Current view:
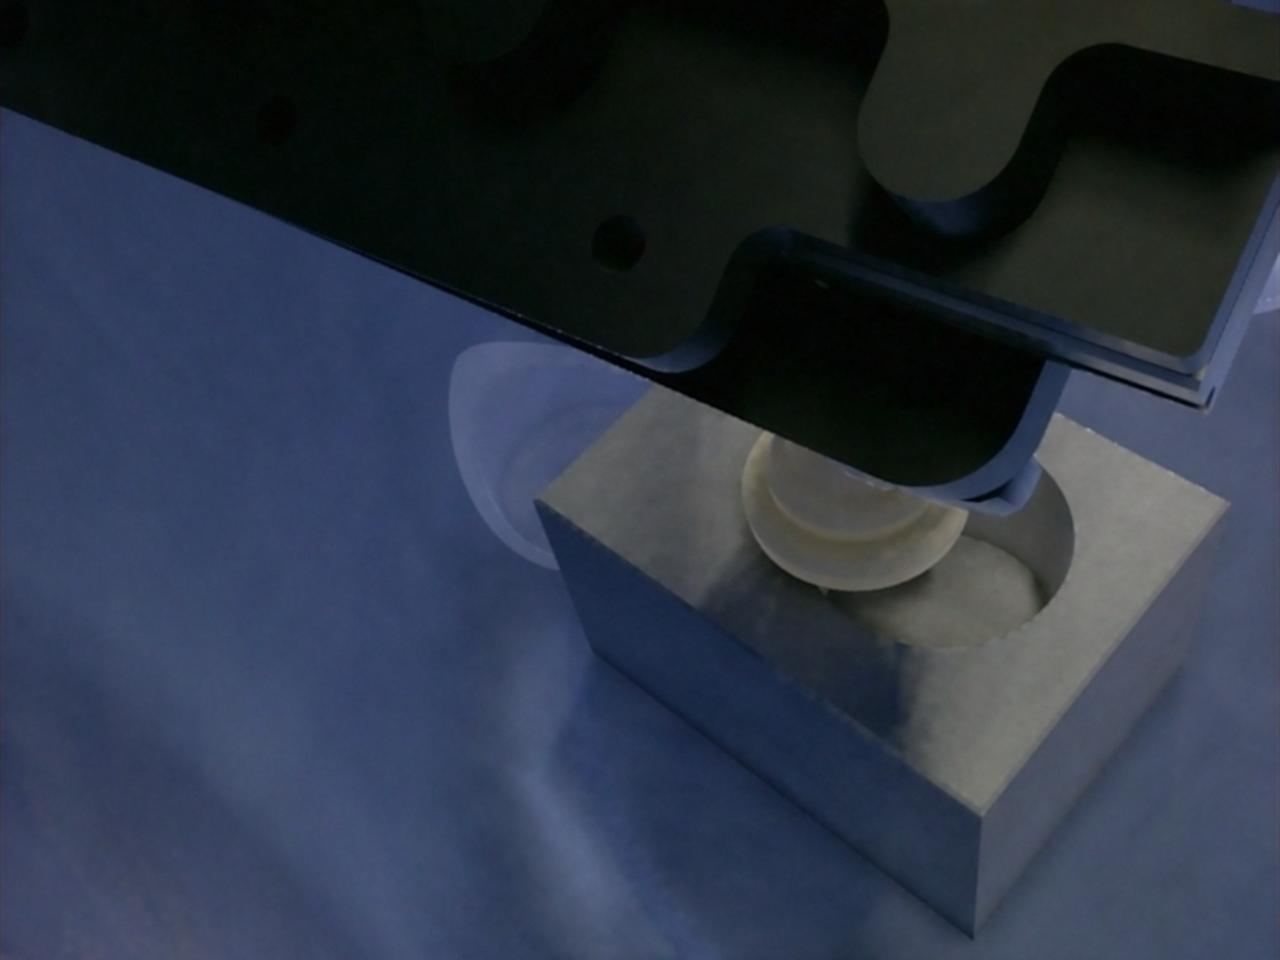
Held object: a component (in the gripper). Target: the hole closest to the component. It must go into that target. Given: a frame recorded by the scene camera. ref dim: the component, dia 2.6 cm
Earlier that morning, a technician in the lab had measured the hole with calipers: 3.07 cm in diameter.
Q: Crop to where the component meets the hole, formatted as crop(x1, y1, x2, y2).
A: crop(600, 120, 1270, 790)
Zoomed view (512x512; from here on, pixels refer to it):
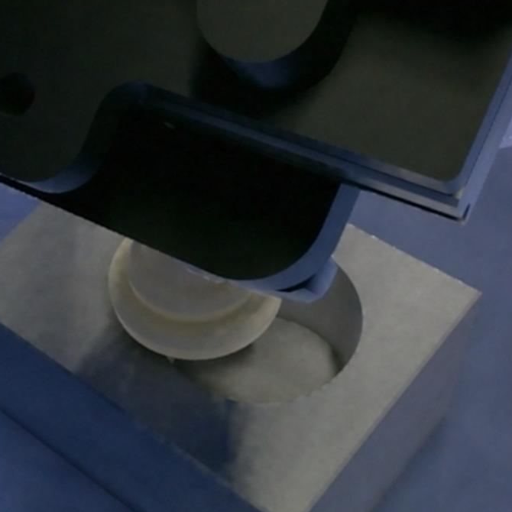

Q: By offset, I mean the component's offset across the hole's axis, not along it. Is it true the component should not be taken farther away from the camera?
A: Yes

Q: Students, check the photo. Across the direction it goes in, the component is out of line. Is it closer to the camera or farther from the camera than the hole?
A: Farther

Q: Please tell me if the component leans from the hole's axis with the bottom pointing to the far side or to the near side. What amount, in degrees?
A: far side, 1°
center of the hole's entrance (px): (257, 314)
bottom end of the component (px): (196, 287)
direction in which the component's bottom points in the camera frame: [0.17, 0.57, 0.80]
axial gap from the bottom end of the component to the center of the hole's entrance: 4 mm
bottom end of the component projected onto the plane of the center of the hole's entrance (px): (197, 301)
